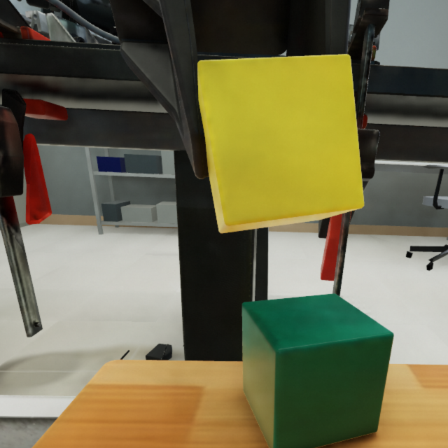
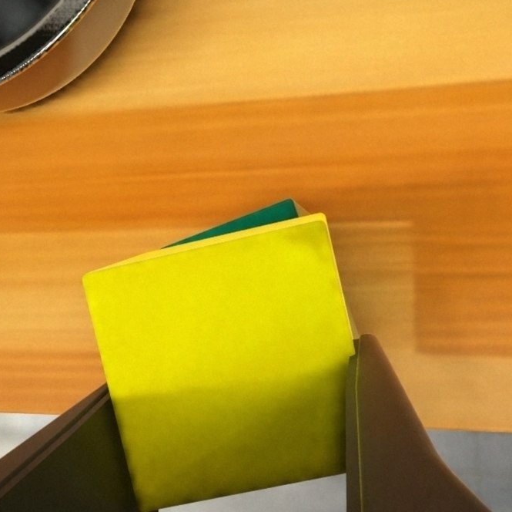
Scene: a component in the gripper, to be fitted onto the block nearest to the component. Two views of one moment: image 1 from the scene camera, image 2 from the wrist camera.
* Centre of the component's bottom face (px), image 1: [282, 222]
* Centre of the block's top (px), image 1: [312, 315]
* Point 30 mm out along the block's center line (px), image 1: [322, 189]
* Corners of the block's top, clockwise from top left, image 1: [241, 300], [336, 292], [396, 333], [275, 350]
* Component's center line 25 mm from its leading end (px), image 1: [267, 109]
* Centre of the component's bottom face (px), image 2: [253, 324]
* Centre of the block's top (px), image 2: [244, 293]
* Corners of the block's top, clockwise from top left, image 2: [156, 246], [292, 195], [341, 343], [197, 390]
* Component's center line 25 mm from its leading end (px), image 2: [233, 363]
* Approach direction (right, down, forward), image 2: [0.26, 0.13, 0.96]
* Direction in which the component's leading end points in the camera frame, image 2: [0.08, -0.06, 0.99]
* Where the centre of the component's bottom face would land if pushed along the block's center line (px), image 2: [285, 324]
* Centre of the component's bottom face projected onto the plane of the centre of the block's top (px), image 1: [279, 306]
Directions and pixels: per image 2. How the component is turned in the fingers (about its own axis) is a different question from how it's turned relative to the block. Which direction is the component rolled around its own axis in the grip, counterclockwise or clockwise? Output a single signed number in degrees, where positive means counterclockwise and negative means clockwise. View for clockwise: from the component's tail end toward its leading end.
1
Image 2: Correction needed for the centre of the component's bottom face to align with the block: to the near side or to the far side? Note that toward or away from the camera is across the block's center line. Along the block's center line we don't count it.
Far side
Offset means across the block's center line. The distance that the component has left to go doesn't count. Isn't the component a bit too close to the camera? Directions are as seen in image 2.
Yes
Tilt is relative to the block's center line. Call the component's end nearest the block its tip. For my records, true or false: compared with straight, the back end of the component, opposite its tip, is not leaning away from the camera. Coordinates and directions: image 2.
True
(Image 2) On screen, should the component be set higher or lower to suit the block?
higher
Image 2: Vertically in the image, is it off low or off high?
Low
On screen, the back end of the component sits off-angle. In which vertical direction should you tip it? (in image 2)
Up
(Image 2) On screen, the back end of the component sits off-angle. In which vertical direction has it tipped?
Down
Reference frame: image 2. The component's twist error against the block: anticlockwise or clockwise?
The twist error is clockwise.
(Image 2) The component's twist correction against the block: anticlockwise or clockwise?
The twist correction is anticlockwise.
